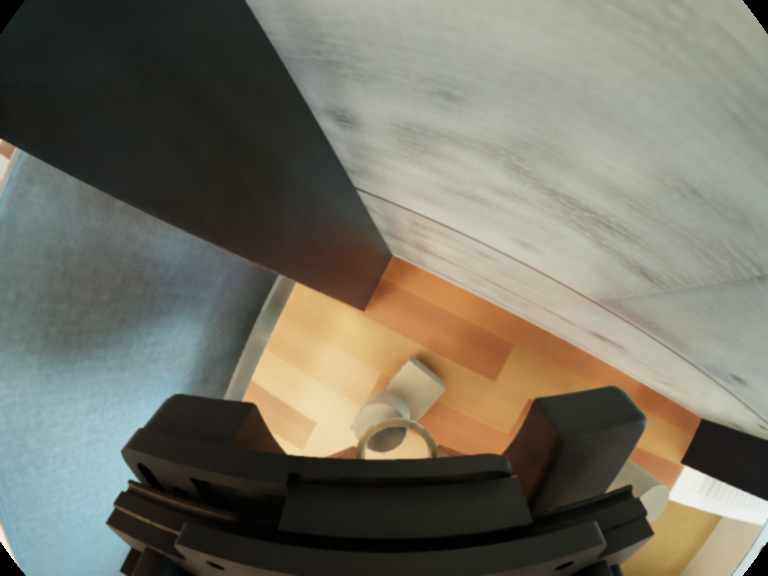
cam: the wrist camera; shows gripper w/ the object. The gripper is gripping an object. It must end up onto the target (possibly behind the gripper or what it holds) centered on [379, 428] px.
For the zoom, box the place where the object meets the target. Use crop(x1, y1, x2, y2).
crop(320, 380, 480, 540)
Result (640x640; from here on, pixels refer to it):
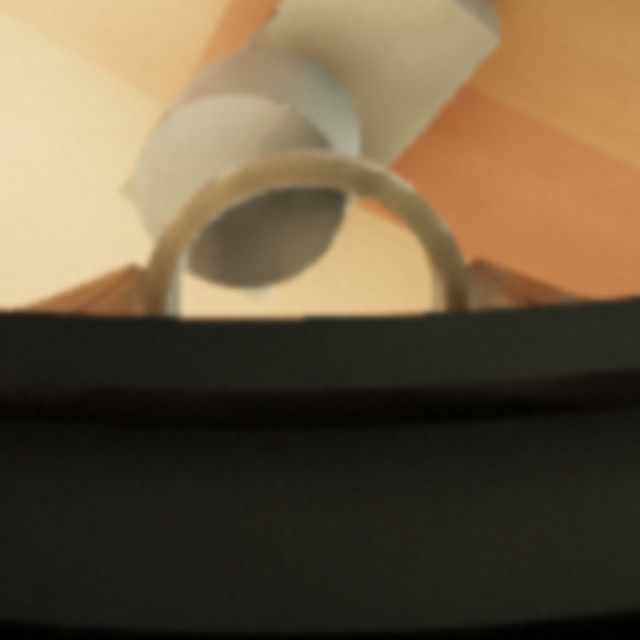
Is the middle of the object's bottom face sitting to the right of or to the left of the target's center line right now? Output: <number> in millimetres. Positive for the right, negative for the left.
13.1
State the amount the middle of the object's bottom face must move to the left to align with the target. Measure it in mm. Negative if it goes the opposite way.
13.1
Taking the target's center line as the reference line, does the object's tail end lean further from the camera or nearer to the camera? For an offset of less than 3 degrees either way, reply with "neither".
Nearer
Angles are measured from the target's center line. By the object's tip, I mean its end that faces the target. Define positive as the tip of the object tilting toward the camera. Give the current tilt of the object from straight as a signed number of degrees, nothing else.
-15
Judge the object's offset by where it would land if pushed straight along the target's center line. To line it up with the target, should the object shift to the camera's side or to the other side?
the camera's side
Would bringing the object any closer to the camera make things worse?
No
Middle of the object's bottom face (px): (306, 296)
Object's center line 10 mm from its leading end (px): (306, 310)
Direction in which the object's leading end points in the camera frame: [0.04, 0.34, 0.94]
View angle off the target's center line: 22 degrees
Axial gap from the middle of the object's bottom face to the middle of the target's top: 5.4 mm
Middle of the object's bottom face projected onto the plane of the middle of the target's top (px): (310, 280)
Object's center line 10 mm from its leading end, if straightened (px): (297, 328)
